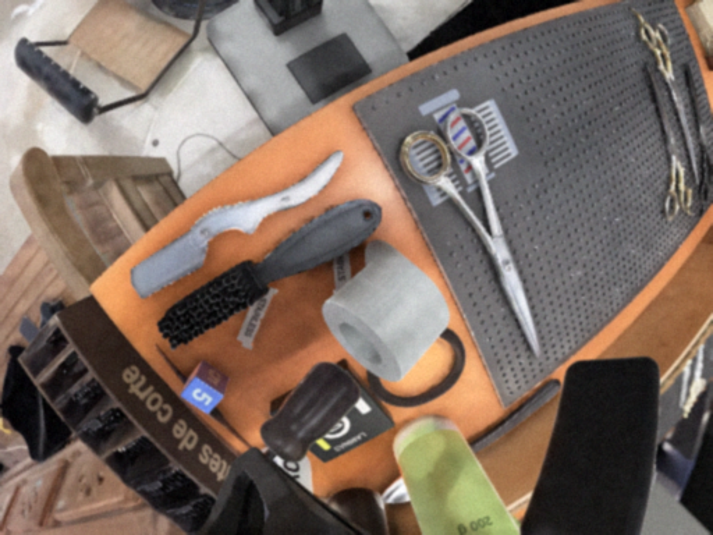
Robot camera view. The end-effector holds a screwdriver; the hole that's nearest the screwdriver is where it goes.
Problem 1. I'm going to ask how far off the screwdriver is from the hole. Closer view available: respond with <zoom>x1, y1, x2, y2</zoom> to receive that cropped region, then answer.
<zoom>210, 260, 440, 490</zoom>
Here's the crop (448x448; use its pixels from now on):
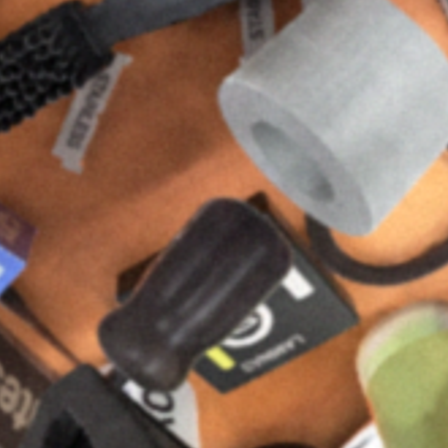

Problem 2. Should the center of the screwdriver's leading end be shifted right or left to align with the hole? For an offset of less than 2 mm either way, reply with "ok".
left

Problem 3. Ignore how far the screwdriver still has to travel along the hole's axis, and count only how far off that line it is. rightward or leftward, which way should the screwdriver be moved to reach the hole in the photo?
leftward

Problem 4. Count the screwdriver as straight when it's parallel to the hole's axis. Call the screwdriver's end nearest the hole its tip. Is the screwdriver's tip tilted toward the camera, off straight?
Yes.

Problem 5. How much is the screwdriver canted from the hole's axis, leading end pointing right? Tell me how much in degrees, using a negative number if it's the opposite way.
-4

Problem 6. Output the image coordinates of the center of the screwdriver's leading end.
(262, 219)

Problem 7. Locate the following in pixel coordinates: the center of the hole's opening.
(291, 163)

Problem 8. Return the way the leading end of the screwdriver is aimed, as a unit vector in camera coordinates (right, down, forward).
[0.63, -0.65, 0.42]

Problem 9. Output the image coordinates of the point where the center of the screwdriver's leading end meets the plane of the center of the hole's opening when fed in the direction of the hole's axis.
(303, 179)

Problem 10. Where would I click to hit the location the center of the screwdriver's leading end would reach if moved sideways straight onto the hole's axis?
(249, 203)

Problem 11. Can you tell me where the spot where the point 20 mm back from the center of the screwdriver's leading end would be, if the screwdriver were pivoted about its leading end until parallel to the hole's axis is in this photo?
(199, 279)
